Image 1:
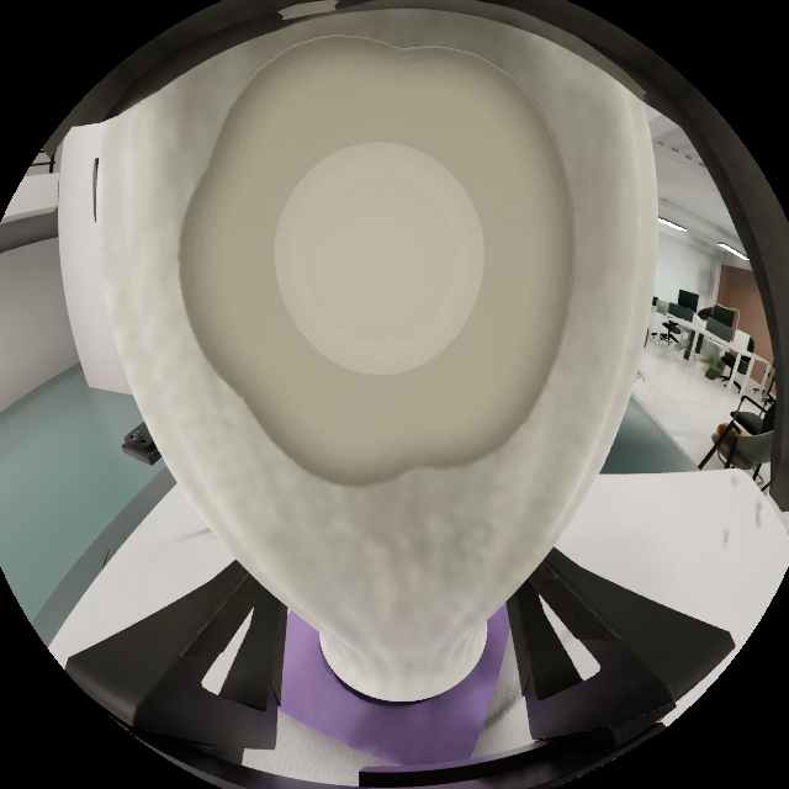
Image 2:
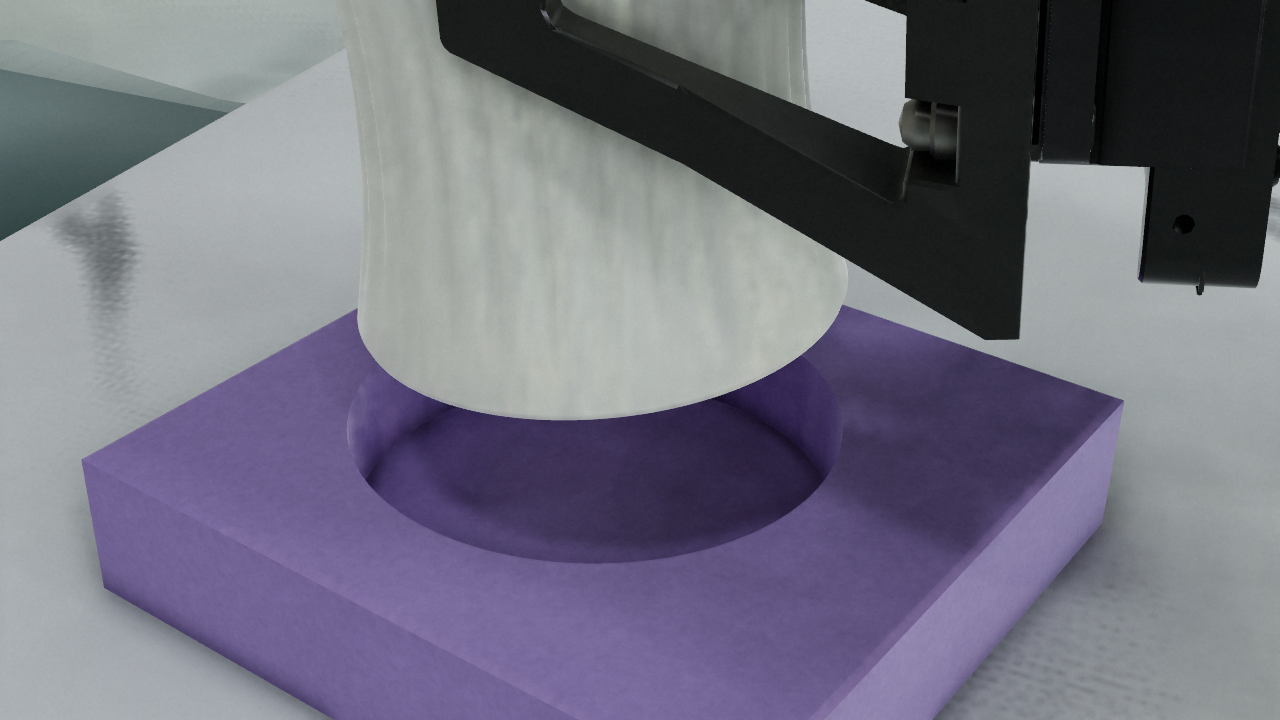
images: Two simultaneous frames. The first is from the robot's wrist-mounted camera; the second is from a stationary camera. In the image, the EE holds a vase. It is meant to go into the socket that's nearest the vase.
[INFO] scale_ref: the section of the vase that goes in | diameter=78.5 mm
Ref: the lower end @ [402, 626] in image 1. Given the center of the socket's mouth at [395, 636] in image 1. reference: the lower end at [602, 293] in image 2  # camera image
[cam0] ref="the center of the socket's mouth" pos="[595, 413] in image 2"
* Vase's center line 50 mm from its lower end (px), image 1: [399, 574]
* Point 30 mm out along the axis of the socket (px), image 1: [393, 620]
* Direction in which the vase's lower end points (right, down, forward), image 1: [0.05, 0.92, 0.39]
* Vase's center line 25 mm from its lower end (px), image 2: [588, 150]
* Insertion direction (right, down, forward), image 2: [-0.01, 0.86, 0.51]
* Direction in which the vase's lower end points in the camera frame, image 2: [0.08, 0.86, 0.50]
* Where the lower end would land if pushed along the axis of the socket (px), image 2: [602, 399]
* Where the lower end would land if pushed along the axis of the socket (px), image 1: [403, 636]

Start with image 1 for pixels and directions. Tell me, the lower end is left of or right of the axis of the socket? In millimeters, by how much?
Right, 4.3 mm

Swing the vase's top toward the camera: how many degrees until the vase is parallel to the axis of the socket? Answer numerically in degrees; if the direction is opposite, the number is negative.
5

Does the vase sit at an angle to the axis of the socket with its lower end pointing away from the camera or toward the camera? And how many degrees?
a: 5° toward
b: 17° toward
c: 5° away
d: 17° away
a

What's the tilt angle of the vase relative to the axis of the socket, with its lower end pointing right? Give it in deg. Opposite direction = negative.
1
